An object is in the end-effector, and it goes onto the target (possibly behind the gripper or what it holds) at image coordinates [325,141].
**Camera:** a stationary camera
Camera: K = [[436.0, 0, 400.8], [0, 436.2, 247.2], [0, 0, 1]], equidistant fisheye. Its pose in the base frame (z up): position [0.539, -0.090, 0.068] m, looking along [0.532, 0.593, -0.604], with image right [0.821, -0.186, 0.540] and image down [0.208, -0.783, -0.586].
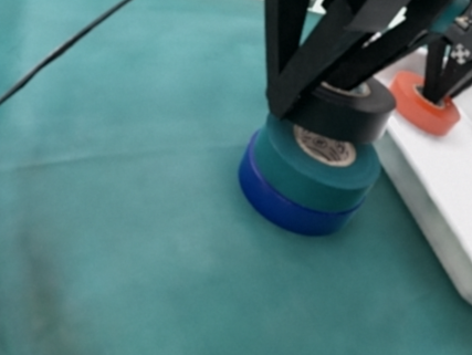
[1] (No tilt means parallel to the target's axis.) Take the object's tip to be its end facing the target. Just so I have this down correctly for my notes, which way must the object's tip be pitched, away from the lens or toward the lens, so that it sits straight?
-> Away
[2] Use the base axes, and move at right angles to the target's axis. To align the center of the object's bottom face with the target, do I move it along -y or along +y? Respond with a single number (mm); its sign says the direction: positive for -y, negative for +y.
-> +13.9
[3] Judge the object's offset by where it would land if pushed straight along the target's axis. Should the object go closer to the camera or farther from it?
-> Closer
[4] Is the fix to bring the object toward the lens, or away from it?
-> Toward the lens, 11.2 mm.
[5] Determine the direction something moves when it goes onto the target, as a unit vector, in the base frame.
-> [0.00, 0.00, -1.00]
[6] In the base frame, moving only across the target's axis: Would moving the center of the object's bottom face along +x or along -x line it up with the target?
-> +x
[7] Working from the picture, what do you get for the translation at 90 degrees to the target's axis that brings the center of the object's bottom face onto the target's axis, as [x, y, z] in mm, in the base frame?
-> [5.1, -13.9, 0.0]
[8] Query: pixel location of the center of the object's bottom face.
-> (325, 108)
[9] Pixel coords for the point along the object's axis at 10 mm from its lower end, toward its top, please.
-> (331, 92)
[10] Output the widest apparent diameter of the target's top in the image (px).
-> 128
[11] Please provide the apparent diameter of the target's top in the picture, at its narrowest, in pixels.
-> 69
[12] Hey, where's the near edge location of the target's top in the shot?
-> (307, 175)
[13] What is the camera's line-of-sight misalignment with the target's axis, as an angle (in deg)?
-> 58
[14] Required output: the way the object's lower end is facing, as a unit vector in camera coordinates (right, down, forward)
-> [-0.44, 0.69, 0.57]
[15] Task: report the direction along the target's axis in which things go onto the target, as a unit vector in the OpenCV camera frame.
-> [-0.54, 0.59, 0.60]
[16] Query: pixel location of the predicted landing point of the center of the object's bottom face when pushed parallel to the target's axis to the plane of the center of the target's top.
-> (316, 123)
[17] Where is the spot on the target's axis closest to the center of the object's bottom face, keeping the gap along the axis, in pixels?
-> (335, 125)
